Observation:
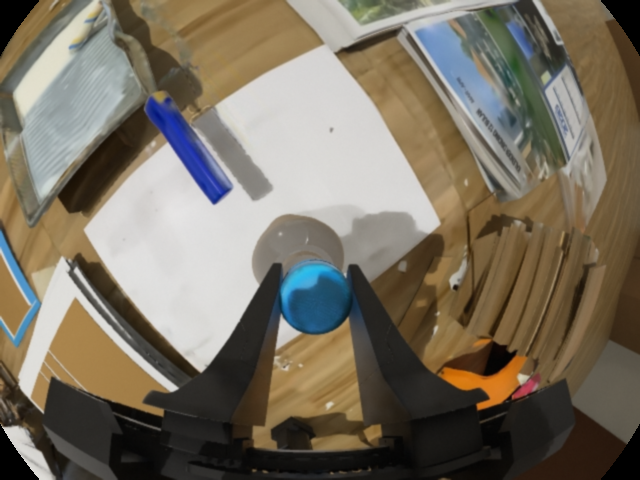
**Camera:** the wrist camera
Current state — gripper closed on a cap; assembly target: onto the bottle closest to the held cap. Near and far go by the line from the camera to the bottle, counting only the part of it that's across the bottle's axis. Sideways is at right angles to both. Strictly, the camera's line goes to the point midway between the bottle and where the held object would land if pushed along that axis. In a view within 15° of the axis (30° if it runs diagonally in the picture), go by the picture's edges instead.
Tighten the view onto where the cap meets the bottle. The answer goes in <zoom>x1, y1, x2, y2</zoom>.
<zoom>250, 220, 370, 340</zoom>
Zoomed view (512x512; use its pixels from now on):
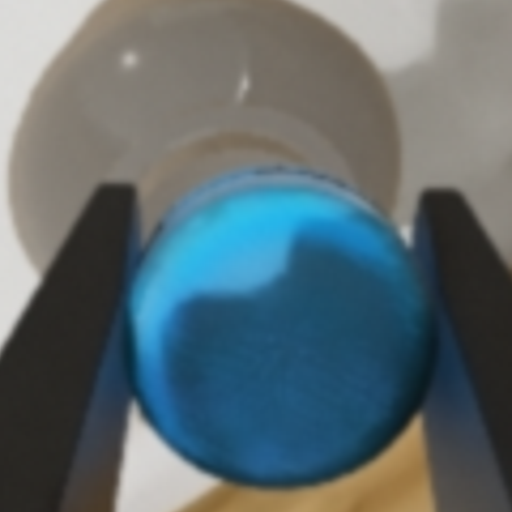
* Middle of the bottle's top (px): (238, 259)
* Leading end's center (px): (276, 309)
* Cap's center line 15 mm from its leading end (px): (283, 345)
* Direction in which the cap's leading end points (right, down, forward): [-0.07, -0.03, 1.00]
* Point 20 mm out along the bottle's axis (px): (268, 324)
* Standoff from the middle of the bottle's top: 6.8 mm
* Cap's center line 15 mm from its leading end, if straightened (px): (303, 364)
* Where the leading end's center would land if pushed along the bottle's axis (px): (265, 288)
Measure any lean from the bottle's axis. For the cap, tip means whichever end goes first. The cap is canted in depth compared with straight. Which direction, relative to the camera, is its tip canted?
Away from the camera
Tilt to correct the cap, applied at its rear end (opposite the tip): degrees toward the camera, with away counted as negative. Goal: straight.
-10°
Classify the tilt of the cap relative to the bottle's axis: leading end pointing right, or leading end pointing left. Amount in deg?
Right, 4°
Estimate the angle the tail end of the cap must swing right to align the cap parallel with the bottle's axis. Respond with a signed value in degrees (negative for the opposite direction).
4
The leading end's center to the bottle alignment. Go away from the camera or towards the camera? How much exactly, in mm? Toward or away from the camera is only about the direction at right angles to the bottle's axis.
Towards, 4.7 mm
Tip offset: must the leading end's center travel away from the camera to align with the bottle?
No
